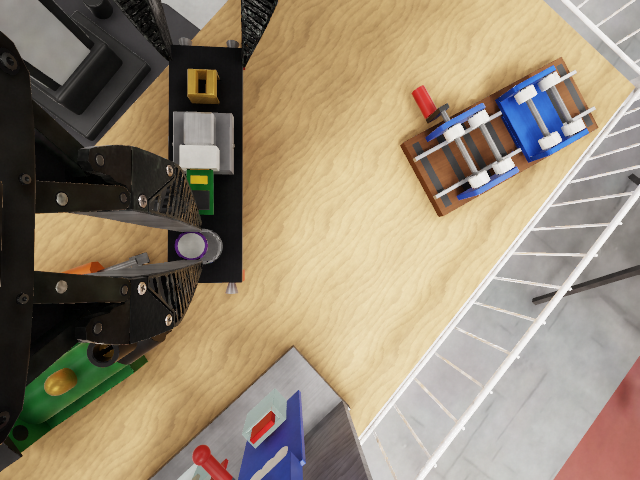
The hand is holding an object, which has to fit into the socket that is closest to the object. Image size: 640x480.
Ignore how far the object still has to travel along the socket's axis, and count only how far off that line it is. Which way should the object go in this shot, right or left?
It should go right.
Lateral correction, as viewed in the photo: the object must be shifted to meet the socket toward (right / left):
Right
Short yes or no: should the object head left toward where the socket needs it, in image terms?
No
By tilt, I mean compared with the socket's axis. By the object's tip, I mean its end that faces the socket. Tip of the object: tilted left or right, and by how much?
Left by 13°
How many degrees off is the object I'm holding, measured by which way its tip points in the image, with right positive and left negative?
-13°
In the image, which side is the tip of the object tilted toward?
Left
